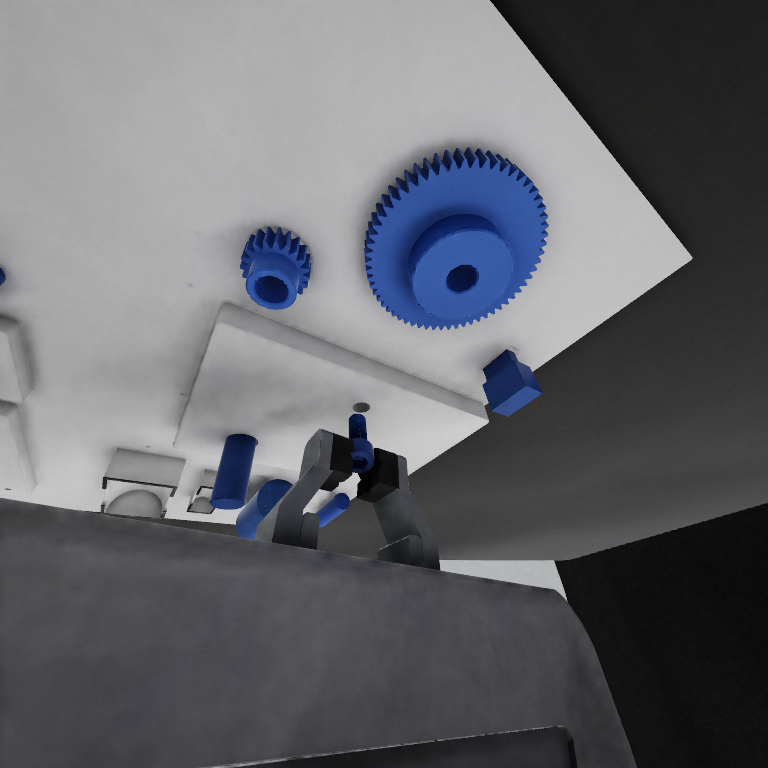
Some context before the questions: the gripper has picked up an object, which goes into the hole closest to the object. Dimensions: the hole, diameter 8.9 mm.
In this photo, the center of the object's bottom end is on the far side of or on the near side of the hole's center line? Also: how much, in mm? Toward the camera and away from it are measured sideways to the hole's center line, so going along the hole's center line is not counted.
Near side, 5.3 mm

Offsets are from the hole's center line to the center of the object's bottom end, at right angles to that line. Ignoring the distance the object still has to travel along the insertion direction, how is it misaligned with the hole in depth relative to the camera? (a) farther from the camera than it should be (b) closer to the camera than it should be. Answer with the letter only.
b

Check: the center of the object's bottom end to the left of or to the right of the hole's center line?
Left

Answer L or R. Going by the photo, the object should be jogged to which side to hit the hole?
R

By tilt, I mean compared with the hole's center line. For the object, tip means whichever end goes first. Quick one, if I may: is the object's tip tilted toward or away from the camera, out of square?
Away

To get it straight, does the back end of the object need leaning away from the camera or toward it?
Away from the camera
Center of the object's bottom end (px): [357, 419]
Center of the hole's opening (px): [361, 407]
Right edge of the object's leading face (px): [365, 419]
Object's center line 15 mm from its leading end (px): [357, 440]
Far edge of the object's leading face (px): [357, 426]
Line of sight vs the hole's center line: 54°
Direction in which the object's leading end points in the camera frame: [-0.09, -0.53, 0.84]
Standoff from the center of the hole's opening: 10.7 mm
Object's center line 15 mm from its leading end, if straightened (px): [358, 447]
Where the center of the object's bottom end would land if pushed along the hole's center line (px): [356, 401]
